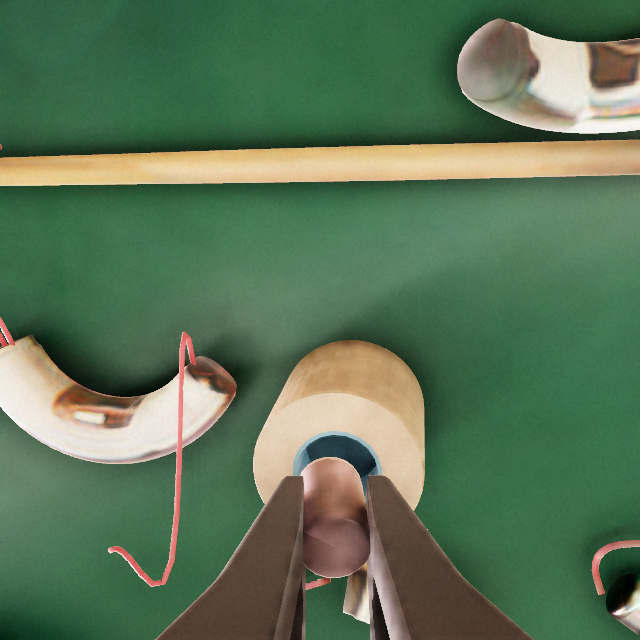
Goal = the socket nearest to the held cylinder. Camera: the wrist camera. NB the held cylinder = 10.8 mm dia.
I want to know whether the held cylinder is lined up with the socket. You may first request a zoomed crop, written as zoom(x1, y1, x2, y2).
zoom(230, 380, 490, 640)
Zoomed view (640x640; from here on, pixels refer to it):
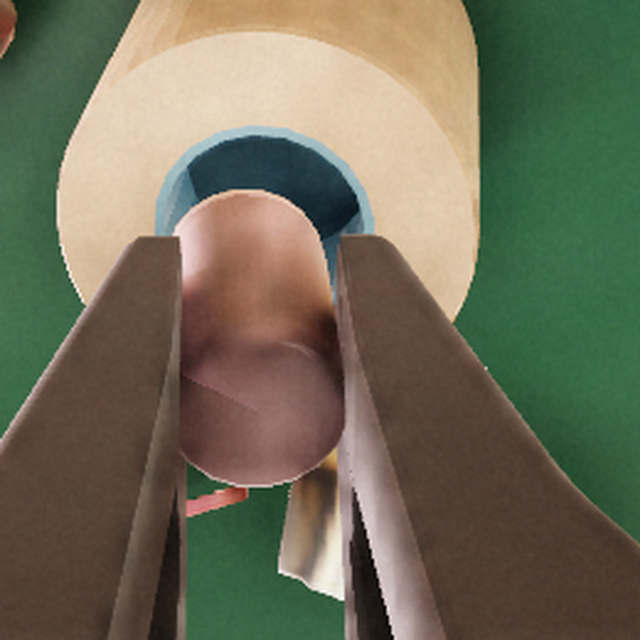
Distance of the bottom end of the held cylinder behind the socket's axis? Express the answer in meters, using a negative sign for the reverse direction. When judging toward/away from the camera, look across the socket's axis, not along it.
-0.0030
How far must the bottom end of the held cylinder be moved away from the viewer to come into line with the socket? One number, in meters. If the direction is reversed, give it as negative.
0.0030
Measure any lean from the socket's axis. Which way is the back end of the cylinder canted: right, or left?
It's canted right.
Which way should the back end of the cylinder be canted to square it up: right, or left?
It should be canted left.
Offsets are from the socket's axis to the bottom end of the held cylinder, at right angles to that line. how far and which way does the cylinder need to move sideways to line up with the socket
0.9 mm right
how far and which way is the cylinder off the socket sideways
0.9 mm left
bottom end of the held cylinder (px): (244, 256)
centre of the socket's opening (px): (263, 228)
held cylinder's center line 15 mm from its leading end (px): (254, 375)
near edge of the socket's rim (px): (286, 138)
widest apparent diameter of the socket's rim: 200 px
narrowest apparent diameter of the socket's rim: 179 px
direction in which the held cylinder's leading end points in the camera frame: [-0.03, -0.27, 0.96]
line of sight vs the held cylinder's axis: 28°
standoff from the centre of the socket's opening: 0.0105 m
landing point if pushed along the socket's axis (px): (261, 189)
